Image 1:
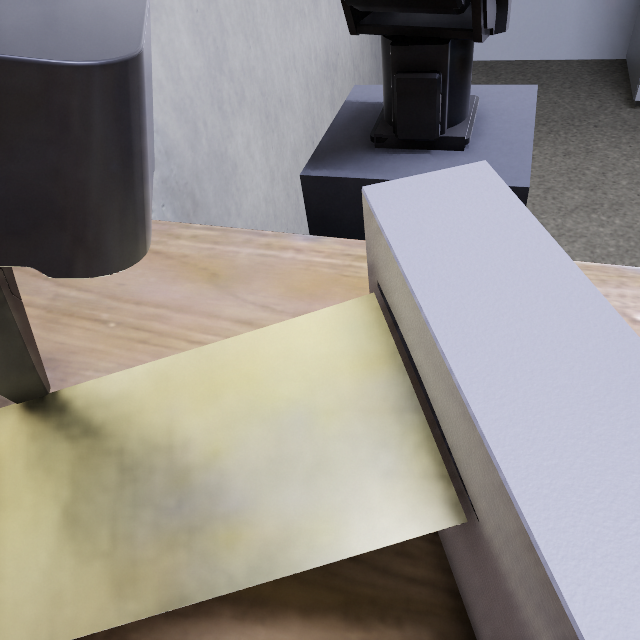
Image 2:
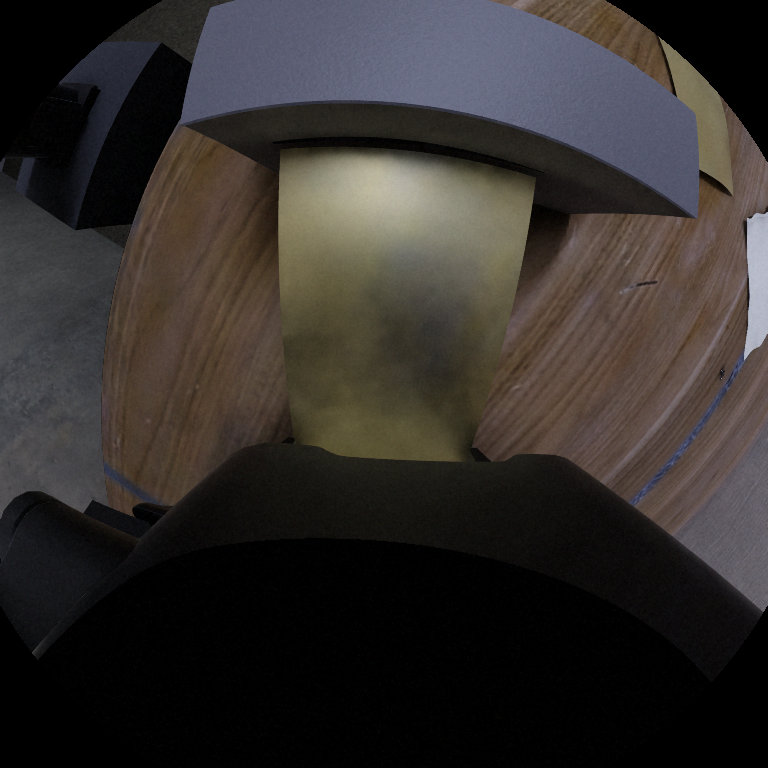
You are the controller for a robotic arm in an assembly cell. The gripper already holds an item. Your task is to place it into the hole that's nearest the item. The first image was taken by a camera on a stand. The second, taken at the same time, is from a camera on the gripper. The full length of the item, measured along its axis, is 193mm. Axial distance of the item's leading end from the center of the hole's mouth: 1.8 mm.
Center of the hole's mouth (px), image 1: [418, 375]
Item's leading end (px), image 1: [412, 384]
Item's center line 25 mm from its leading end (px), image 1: [327, 410]
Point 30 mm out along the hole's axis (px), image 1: [312, 400]
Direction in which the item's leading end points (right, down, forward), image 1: [0.96, -0.29, -0.02]
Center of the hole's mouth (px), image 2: [413, 142]
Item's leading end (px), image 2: [413, 151]
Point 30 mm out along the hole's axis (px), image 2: [405, 237]
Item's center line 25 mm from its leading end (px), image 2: [406, 227]
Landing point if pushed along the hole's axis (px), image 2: [413, 145]
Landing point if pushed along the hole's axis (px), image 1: [418, 383]
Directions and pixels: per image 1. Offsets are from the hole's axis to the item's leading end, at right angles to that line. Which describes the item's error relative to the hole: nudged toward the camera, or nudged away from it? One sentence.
It's nudged away from the camera.
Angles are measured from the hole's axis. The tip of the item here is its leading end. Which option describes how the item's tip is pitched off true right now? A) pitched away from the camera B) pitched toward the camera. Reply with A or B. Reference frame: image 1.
B
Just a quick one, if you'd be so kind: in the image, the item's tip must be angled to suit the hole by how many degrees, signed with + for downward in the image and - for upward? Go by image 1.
+4°
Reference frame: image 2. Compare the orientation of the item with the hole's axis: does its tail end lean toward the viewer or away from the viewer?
Away
